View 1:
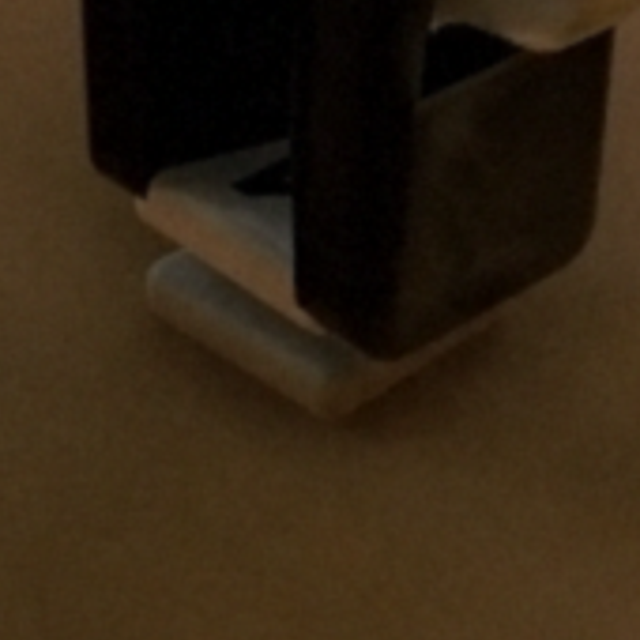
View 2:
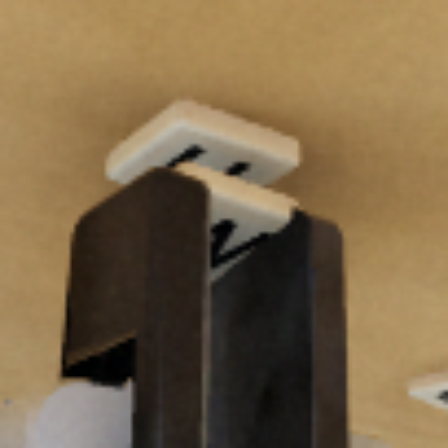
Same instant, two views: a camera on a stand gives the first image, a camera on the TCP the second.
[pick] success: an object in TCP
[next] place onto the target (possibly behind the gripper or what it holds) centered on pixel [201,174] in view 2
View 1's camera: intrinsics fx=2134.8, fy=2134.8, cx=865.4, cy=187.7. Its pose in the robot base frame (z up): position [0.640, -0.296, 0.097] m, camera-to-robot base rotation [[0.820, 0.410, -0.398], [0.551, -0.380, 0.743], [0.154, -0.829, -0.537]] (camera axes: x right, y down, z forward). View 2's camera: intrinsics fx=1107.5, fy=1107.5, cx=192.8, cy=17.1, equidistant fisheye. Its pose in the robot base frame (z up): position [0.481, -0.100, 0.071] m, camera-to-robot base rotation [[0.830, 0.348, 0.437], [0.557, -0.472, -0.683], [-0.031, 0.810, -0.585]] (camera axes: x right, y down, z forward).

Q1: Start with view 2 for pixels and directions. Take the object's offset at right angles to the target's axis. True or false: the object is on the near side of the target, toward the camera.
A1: False
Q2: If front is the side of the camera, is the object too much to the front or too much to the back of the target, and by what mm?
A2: Too much to the back, 3.6 mm.
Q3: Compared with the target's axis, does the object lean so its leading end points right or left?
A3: left
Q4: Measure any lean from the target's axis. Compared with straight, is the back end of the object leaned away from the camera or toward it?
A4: Toward the camera
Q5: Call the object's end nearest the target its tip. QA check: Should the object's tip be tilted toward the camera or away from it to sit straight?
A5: The tip should be tilted 9° toward the camera.
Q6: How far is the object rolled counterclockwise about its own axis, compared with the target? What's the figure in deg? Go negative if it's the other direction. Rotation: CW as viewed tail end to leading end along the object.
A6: -2
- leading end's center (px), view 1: [324, 246]
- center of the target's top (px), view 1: [334, 265]
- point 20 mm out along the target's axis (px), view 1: [339, 22]
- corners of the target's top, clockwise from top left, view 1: [137, 263], [335, 163], [522, 268], [331, 384]
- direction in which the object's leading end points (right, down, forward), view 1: [-0.27, 0.88, 0.39]
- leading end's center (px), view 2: [200, 215]
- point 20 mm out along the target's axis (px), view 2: [196, 320]
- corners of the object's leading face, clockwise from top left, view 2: [100, 231], [183, 155], [302, 197], [215, 267]
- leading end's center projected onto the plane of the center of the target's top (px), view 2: [201, 186]
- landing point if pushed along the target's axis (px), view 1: [323, 295]
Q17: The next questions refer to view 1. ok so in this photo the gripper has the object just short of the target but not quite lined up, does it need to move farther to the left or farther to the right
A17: farther to the right
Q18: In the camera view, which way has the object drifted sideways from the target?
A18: To the left
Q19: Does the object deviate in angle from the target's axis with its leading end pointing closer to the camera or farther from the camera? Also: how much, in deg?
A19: closer, 7°
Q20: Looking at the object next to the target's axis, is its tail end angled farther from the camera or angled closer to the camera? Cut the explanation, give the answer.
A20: farther
